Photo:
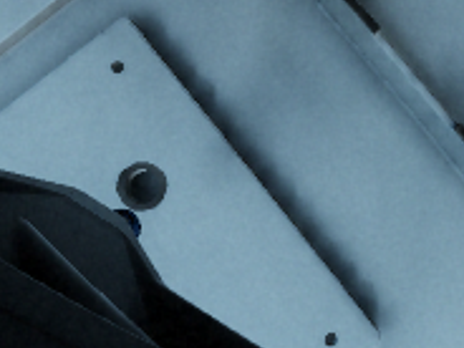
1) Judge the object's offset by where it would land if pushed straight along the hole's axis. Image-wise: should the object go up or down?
Up

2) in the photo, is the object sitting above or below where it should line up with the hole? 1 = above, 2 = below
2
